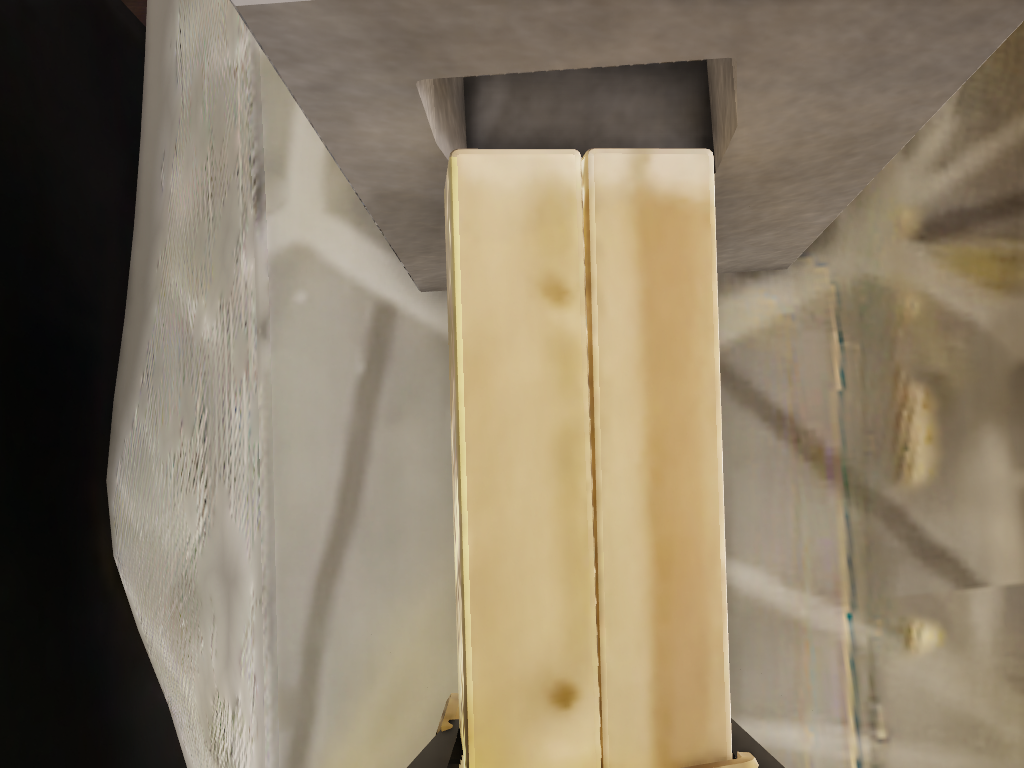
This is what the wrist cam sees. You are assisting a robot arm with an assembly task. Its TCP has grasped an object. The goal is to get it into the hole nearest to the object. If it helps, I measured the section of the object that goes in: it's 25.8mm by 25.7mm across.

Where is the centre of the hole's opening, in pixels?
(586, 133)

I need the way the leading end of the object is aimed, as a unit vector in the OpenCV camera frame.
[-0.03, -1.00, 0.04]

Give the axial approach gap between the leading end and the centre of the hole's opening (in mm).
3.5 mm

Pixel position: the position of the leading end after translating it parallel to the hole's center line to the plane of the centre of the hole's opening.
(571, 148)

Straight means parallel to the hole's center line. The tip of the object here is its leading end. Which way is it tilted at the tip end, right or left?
right

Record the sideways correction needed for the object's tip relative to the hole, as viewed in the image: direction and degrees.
Left, 2°

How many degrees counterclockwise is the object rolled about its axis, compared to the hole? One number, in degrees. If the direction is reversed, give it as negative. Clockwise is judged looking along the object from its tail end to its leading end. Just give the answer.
-8

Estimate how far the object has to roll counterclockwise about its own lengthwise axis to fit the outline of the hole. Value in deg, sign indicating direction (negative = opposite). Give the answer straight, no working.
+8

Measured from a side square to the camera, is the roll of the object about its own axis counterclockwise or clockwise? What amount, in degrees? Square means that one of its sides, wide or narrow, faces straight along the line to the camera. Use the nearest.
Clockwise, 10 degrees

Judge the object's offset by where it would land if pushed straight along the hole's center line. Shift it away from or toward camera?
Toward

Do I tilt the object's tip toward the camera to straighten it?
No.

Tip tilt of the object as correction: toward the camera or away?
As correction, the tip should be tilted 4° away from the camera.
